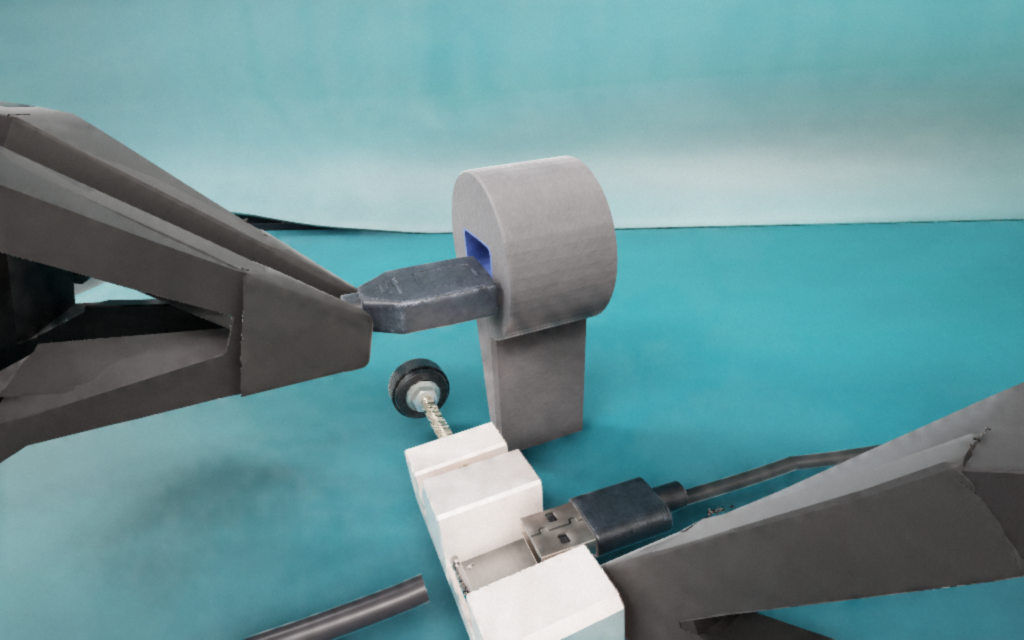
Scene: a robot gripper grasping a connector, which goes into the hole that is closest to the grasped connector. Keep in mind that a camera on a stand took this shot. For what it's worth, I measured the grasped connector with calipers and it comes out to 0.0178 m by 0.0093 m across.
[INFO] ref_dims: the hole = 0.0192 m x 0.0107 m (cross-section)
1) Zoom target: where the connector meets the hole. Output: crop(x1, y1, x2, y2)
crop(320, 160, 590, 430)
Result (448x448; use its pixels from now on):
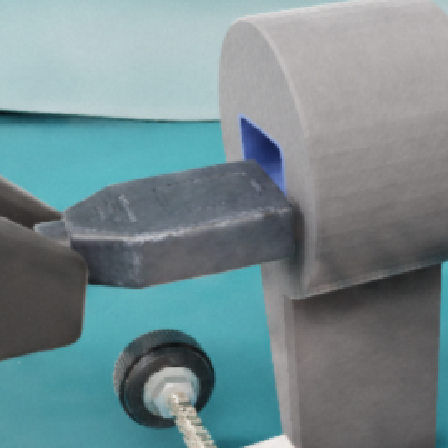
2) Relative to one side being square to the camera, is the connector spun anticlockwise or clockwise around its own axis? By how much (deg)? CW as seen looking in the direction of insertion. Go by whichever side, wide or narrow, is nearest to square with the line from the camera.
clockwise, 31 deg
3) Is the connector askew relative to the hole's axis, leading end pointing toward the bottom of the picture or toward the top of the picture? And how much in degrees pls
down, 1 deg
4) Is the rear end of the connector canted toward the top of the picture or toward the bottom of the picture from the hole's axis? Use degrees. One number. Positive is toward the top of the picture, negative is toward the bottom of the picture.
1
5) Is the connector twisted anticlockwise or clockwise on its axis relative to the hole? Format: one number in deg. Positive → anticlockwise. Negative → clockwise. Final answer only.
-7
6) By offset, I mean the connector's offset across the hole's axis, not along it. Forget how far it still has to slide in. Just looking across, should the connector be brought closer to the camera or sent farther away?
farther away
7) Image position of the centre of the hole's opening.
(262, 162)
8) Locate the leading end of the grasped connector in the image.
(275, 206)
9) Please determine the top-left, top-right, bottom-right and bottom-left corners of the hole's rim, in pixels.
(239, 114), (280, 147), (286, 214), (245, 175)
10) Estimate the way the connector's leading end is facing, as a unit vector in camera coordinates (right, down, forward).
[0.92, -0.21, 0.33]
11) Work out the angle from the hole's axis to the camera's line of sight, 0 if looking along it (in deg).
73 deg
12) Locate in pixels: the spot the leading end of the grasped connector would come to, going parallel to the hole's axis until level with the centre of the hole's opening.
(285, 203)
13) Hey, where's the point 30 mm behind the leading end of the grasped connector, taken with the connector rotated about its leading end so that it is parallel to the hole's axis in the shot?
(74, 249)
